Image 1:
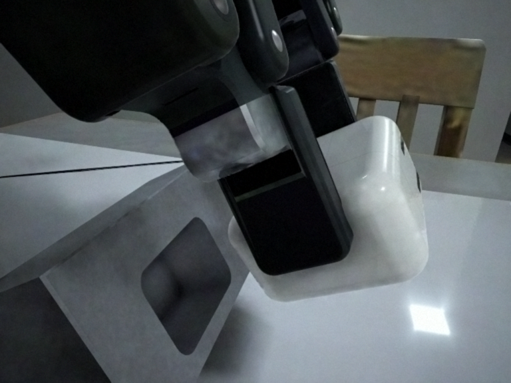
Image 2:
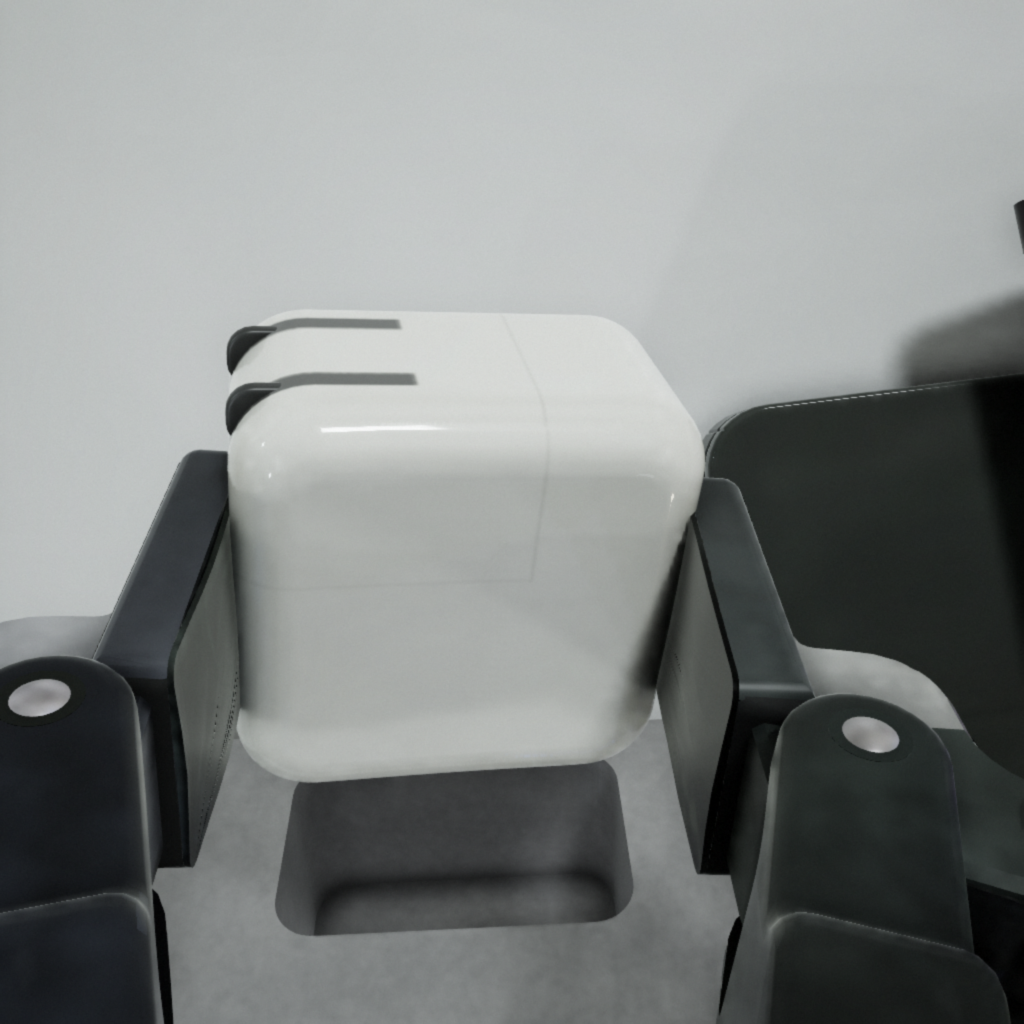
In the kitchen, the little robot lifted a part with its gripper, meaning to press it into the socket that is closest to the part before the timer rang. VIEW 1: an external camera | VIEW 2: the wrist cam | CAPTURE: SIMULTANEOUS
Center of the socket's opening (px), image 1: [193, 277]
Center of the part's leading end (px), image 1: [263, 226]
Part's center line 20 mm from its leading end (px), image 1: [321, 209]
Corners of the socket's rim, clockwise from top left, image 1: [198, 212], [234, 276], [186, 364], [134, 279]
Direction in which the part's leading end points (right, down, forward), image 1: [-0.82, 0.29, 0.49]
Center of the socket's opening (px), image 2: [455, 836]
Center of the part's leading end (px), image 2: [435, 705]
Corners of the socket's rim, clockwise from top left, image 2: [298, 764], [612, 749], [639, 919], [268, 938]
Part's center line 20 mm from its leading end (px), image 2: [447, 565]
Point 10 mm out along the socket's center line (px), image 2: [450, 784]
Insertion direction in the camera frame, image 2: [0.03, 0.85, 0.53]
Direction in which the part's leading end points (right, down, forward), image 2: [-0.10, 0.85, 0.52]
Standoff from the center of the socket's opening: 32.2 mm
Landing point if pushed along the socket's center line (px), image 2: [451, 889]
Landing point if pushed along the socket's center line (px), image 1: [181, 255]
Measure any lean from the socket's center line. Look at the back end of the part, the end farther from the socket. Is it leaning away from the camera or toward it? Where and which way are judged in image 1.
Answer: Toward it
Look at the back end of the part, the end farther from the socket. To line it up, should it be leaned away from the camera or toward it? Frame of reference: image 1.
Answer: Away
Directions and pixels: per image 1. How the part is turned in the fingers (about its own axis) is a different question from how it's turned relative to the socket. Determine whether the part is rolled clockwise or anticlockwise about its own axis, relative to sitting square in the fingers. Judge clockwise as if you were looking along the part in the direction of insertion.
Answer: Anticlockwise
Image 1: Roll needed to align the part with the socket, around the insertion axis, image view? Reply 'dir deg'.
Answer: cw 9
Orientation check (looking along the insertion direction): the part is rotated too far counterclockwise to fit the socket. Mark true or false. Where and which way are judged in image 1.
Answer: True
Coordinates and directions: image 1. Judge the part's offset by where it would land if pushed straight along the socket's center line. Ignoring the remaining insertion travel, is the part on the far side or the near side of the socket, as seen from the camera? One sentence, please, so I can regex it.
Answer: It is on the near side.
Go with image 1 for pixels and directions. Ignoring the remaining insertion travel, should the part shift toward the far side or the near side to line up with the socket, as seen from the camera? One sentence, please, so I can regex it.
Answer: It should shift toward the far side.
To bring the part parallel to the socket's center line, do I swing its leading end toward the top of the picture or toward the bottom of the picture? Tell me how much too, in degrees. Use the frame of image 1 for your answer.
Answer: 3° down
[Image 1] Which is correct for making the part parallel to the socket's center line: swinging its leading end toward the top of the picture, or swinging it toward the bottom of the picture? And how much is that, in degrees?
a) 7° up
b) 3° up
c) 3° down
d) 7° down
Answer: c
